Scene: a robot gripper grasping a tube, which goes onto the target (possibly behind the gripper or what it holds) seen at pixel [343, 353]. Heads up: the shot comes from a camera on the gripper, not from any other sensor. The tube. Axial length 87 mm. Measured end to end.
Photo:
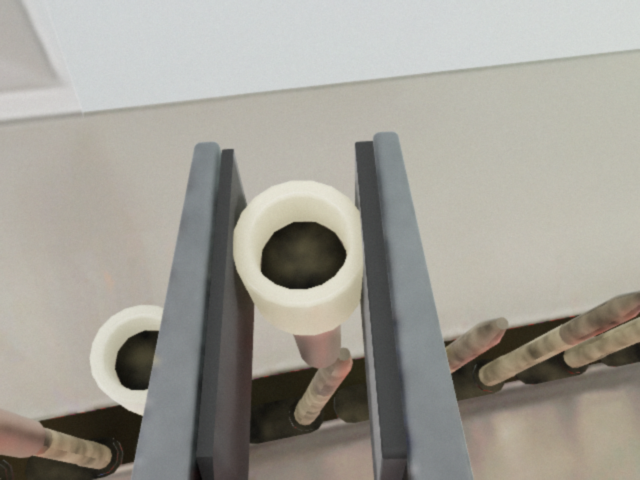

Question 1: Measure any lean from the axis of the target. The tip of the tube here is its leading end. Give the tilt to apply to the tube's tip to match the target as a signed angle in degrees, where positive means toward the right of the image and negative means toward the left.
-8°
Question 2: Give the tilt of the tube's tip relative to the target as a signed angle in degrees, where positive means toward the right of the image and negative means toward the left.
+8°
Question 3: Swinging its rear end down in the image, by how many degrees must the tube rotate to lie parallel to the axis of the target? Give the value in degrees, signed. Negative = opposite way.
-2
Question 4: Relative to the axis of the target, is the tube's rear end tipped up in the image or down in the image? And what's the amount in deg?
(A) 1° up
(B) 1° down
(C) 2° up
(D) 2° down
D
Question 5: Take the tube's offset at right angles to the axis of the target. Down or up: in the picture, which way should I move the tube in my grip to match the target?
down
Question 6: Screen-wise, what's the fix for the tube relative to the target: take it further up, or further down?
Take it further down on the screen.
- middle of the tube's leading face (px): (320, 347)
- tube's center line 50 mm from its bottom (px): (311, 301)
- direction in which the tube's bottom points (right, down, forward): [0.04, 0.36, 0.93]
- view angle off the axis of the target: 15°
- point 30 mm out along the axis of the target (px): (360, 328)
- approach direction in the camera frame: [-0.10, 0.38, 0.92]
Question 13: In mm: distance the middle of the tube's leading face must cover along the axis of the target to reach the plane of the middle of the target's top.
Can't tell exactly from nearly end-on: roughly 2 to 22 mm. A look from the side would settle it.
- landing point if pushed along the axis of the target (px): (318, 351)
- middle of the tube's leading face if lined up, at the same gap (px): (346, 350)
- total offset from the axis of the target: 7.6 mm
